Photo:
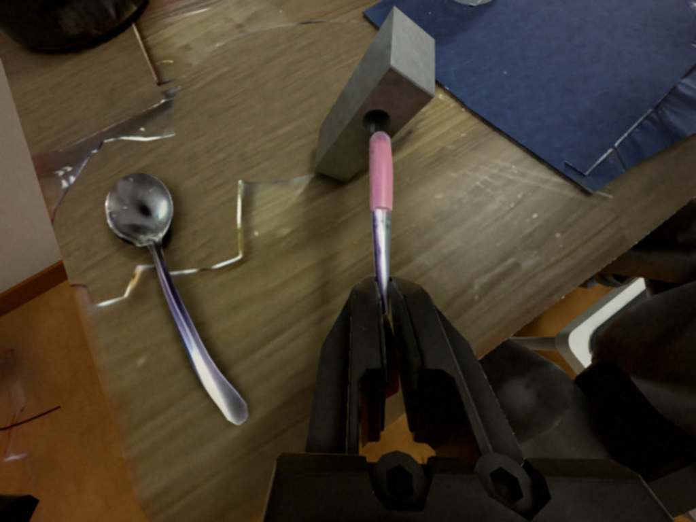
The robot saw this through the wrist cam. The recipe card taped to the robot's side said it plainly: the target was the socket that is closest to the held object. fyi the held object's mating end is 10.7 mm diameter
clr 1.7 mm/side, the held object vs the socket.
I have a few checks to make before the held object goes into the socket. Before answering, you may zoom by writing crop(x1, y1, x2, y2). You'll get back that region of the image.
crop(340, 70, 480, 210)
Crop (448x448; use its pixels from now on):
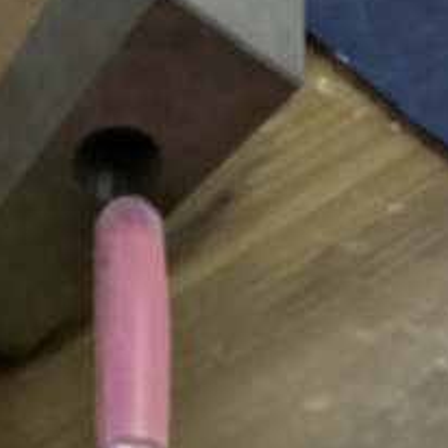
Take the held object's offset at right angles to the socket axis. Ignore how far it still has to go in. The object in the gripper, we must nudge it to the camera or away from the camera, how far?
To the camera, 3.9 mm.
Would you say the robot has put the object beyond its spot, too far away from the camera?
Yes
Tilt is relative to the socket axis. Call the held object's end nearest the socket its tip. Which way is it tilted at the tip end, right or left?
left
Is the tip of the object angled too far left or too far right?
Too far left
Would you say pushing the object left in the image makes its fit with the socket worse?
No
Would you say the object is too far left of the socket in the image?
No
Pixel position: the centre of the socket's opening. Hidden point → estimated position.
(117, 165)
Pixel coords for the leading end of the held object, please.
(127, 208)
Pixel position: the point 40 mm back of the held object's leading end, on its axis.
(130, 434)
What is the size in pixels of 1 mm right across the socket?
6.5
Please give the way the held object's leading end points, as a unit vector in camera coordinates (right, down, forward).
[0.03, -0.95, 0.30]
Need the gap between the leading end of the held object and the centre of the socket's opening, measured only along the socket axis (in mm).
4.5 mm
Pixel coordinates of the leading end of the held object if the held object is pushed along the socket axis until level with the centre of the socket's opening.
(129, 185)
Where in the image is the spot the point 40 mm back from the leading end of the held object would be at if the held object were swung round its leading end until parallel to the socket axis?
(111, 435)
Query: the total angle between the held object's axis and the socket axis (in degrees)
4°
